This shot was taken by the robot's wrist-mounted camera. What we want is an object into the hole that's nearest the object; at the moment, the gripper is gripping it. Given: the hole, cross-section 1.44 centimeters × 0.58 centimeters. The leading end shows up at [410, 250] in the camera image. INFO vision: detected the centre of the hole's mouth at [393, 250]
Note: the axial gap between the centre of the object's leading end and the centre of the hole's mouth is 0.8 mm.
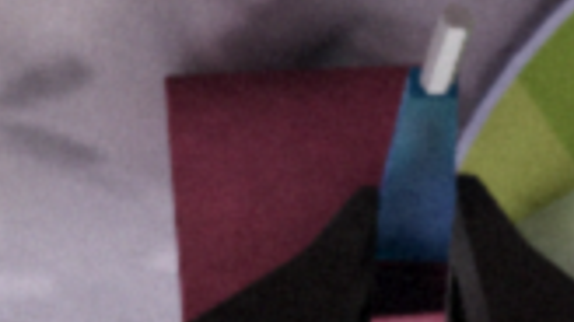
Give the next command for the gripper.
Swing the object's back end 5° away from the camera, pivoting on its leading end. Twist it 11° counterclockwise, as seen from its back end. Move the object 2.8 mm left. Then guide it straight in.
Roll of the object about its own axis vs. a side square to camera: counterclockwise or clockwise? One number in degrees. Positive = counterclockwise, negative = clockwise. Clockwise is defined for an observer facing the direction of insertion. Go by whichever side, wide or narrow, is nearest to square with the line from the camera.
+5
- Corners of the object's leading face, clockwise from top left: [368, 233], [454, 241], [453, 267], [366, 259]
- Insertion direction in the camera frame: [-0.10, 0.61, 0.79]
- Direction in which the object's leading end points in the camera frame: [-0.10, 0.53, 0.84]
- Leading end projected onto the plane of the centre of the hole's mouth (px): [410, 253]
